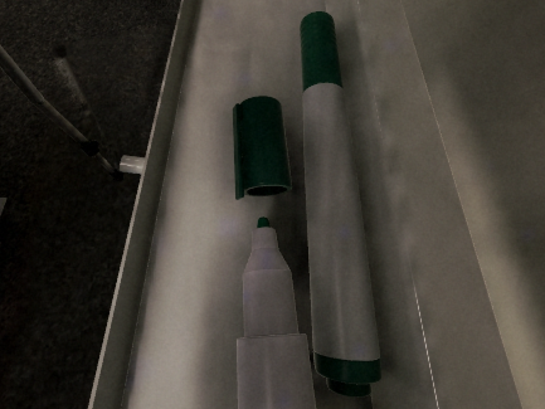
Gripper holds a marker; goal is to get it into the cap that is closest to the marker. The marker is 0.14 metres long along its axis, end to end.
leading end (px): (262, 217)
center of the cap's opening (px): (266, 191)
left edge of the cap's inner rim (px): (246, 192)
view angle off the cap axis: 77°
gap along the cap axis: 9.2 mm
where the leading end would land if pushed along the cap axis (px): (260, 188)

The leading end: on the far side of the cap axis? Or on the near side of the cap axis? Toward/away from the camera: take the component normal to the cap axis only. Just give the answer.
near side

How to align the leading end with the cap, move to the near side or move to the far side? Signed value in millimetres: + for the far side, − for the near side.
4.1

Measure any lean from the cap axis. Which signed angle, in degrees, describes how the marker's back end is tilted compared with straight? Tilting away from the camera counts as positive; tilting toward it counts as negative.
-11°

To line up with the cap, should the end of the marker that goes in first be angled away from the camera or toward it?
toward

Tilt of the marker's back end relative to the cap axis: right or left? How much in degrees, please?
0°
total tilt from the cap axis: 11°
